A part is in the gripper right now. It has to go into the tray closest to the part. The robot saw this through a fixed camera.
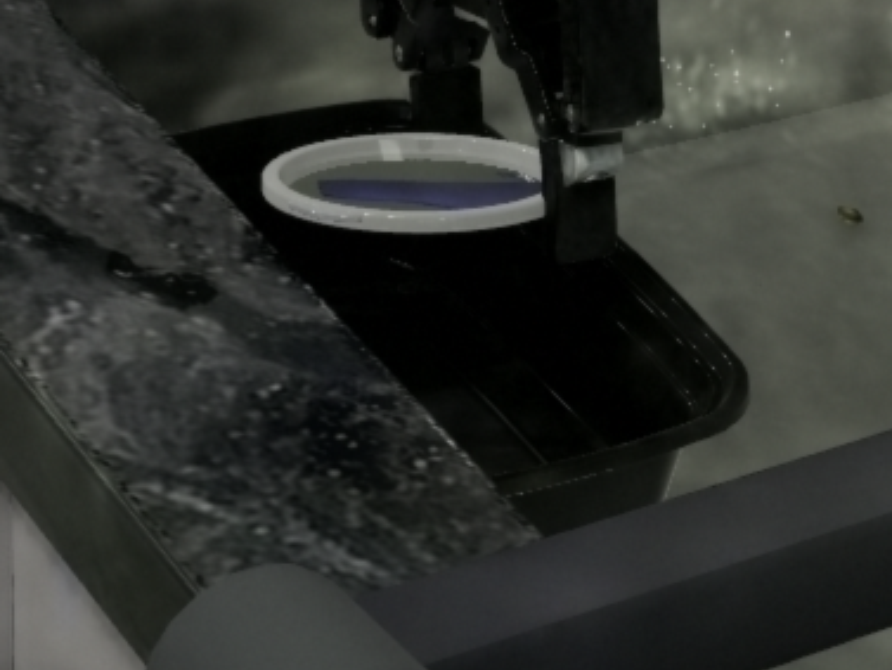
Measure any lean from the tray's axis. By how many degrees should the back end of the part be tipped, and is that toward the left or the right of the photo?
1.7°, toward the right.
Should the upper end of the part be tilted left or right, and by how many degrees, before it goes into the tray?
Right, 1.7 degrees
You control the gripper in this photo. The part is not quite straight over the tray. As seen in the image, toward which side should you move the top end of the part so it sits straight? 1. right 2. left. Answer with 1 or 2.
1
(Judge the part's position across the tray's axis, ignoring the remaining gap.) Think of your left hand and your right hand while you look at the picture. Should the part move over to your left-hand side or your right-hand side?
It should move over to the left-hand side.
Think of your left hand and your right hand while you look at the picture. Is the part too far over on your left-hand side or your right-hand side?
It's too far over on the right-hand side.
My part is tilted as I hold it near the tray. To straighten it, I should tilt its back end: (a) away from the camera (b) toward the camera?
b
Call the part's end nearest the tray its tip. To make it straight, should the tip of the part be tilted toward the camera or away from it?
The tip should be tilted 12.9° away from the camera.
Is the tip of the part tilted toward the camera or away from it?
toward
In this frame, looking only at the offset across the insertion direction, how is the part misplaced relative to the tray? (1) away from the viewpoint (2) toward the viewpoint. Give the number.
1
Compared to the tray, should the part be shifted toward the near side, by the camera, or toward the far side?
Toward the near side, 11 mm.
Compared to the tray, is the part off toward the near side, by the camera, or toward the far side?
Toward the far side, 11 mm.
